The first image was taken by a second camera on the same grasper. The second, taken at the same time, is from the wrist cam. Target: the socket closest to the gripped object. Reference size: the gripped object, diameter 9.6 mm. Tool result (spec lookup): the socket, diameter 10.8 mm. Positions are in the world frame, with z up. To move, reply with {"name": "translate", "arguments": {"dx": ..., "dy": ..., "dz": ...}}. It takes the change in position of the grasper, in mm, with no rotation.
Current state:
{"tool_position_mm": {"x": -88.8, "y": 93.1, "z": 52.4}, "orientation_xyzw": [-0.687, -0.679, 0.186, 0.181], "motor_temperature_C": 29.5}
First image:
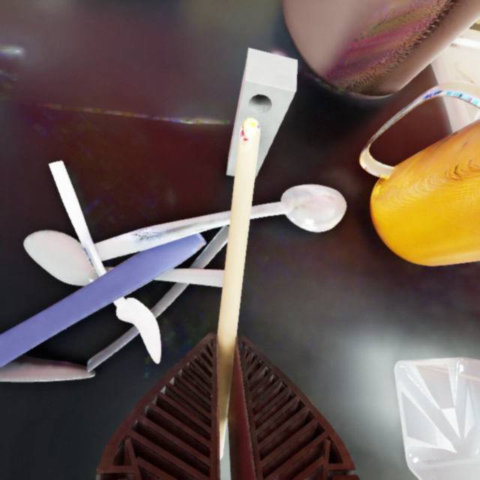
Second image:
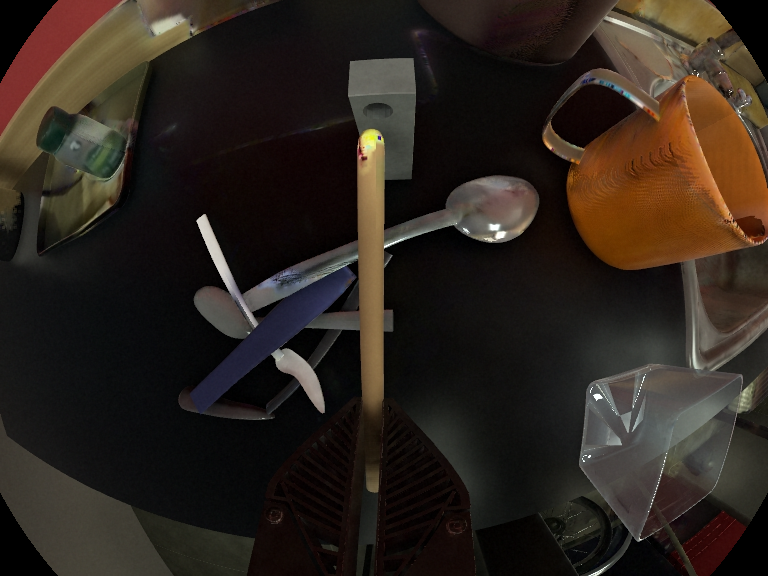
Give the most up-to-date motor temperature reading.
29.5 C
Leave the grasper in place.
{"name": "translate", "arguments": {"dx": 0.0, "dy": 0.0, "dz": 0.0}}
